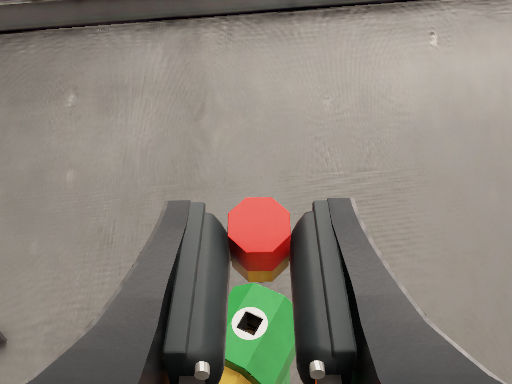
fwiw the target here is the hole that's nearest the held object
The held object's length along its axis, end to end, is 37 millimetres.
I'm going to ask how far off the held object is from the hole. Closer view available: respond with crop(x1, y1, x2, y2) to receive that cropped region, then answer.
crop(180, 180, 350, 350)
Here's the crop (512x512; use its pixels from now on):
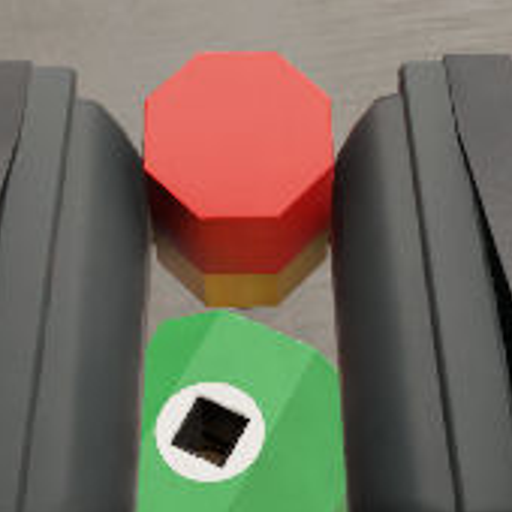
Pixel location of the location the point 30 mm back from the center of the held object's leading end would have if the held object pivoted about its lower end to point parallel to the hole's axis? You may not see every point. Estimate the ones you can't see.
(234, 110)
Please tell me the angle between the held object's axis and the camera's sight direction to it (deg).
21°
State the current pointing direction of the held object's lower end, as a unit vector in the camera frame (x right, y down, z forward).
[0.02, 0.52, 0.86]
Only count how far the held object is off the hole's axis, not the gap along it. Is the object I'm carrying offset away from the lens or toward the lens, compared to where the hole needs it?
It's offset toward the lens.
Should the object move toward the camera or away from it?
away
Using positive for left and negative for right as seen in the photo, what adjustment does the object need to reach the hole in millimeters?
+5 mm
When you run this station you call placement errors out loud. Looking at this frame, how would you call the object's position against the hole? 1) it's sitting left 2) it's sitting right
2
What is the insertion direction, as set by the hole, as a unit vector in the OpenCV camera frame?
[0.04, 0.68, 0.73]
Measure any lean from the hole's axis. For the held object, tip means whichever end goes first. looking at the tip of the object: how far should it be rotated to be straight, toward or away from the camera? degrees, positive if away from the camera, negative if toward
-12°
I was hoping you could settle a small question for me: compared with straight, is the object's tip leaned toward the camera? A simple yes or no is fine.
No
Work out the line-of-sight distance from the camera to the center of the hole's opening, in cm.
18.9 cm
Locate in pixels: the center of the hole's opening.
(210, 430)
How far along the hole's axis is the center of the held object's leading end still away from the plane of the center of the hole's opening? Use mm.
30 mm
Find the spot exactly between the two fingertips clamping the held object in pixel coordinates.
(239, 150)
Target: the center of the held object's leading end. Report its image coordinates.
(244, 294)
